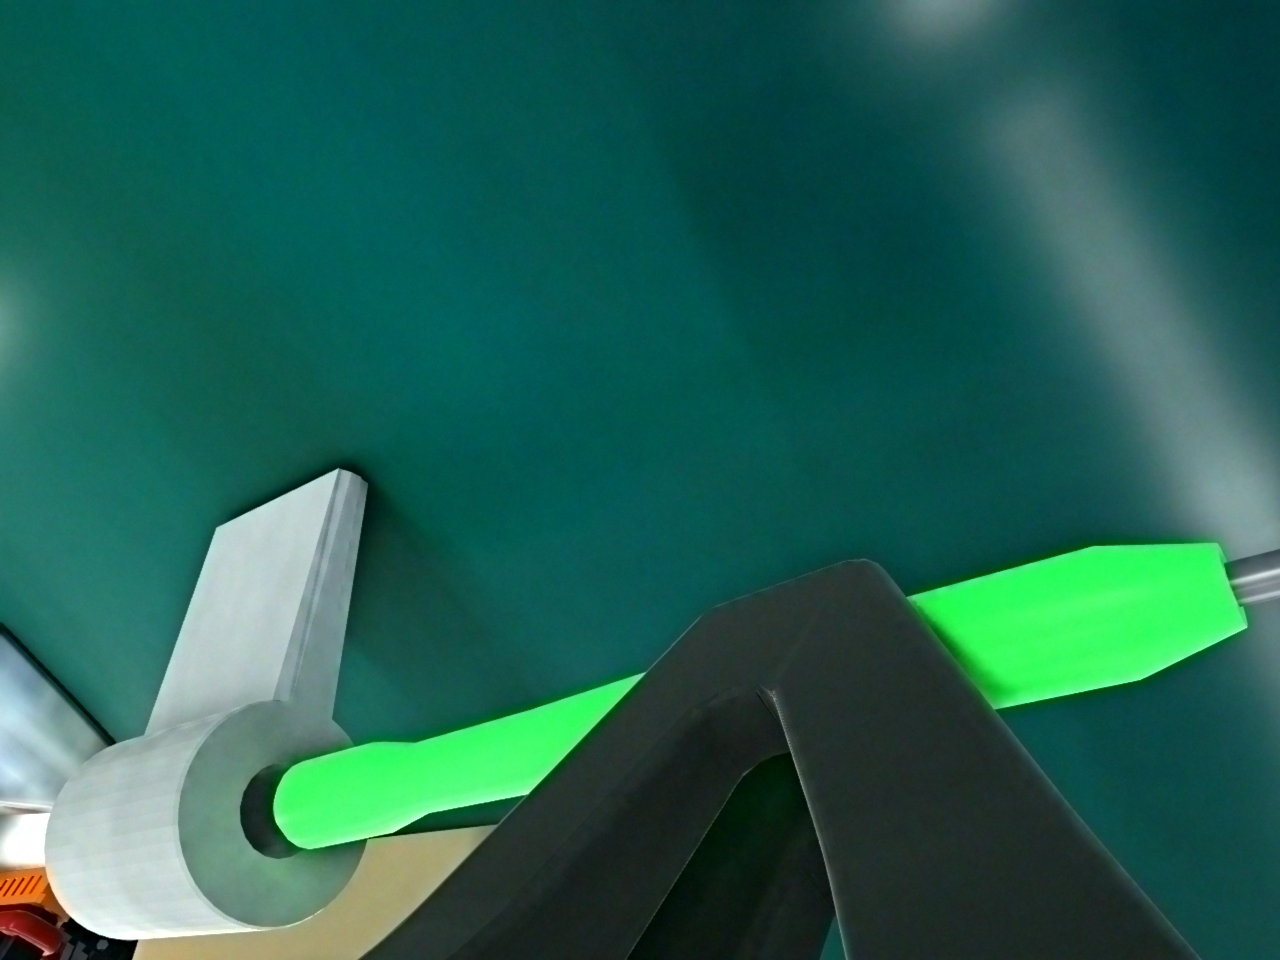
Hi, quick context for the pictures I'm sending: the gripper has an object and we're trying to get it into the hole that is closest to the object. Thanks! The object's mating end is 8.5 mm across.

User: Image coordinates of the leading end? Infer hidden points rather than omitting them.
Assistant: x=294, y=807
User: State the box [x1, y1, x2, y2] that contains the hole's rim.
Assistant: [239, 762, 321, 859]
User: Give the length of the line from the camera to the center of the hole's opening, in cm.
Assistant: 11.8 cm
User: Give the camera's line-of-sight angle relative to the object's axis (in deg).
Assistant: 38 deg
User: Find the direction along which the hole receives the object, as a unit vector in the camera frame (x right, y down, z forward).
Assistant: [-0.77, 0.29, 0.57]
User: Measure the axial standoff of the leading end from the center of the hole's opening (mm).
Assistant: 1.5 mm
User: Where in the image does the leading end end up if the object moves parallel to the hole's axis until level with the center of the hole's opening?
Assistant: x=286, y=809
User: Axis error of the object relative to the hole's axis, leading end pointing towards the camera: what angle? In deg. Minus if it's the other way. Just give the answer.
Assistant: +4
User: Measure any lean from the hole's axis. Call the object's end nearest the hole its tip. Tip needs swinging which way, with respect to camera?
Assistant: Away from the camera.
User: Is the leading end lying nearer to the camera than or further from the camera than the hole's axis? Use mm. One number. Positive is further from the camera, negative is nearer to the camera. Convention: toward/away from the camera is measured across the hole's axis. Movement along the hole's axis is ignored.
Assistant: +0.5
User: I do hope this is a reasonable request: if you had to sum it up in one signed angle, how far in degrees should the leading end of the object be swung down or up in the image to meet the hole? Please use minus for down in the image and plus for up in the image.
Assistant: +2°
